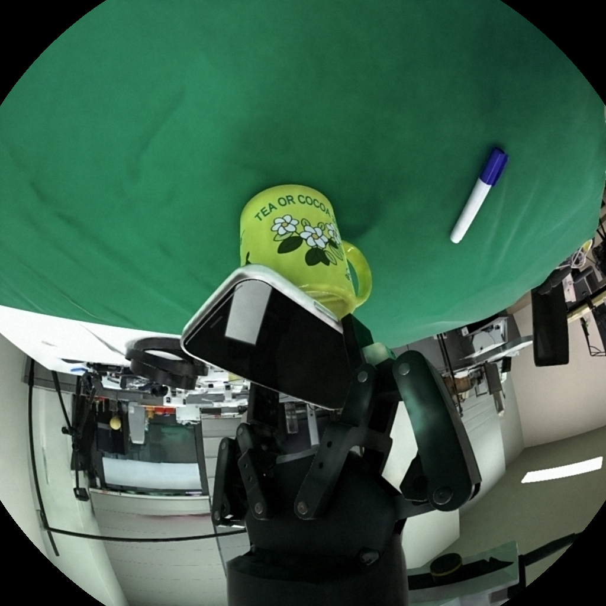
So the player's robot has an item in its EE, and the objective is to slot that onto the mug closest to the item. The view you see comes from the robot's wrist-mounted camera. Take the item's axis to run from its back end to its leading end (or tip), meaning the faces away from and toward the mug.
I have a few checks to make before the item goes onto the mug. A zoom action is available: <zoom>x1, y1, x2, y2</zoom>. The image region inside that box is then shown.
<zoom>120, 150, 450, 480</zoom>
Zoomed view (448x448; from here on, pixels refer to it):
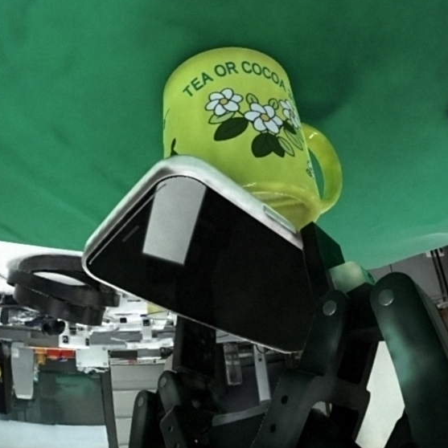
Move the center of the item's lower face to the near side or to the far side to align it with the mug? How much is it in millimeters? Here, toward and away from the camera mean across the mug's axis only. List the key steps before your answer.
Leading end at (241, 271), mug at (244, 226)
Gap along the axis ≈ 28.2 mm
Pushed straight on, it lands at (234, 215)
Its miss has a component of 11.5 px to the near side
Scale that way ≈ 0.8 px/mm
Offset = 11.5 / 0.8 = 14.4 mm
Final answer: far side, 14.4 mm
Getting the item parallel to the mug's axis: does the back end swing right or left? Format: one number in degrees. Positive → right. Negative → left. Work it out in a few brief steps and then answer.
Leading end at (241, 271)
10 mm back along its center line: (243, 289)
If it were straight, that would be at (244, 292)
The difference has a component of 0.6 px left
At about 2.25 px/mm, that's 0.6 / 2.25 = 0.3 mm
Its back end leans asin(0.3 / 10) = 2° that way, so its leading end points right
Final answer: 2
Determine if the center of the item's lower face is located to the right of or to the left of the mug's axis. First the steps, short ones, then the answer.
Leading end at (241, 271), mug at (244, 226)
Gap along the axis ≈ 28.2 mm
Pushed straight on, it lands at (234, 215)
Its miss has a component of 8.6 px left
Scale that way ≈ 1.97 px/mm
Offset = 8.6 / 1.97 = 4.4 mm
Final answer: left
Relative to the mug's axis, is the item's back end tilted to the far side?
no
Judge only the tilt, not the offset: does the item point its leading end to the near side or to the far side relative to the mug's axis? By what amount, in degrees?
far side, 20°
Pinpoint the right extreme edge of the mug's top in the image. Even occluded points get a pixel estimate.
(321, 215)
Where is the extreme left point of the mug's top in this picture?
(167, 235)
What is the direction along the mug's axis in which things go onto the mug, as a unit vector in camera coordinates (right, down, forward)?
[-0.13, -0.89, 0.44]
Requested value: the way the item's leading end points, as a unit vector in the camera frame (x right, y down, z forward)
[-0.08, -0.68, 0.72]
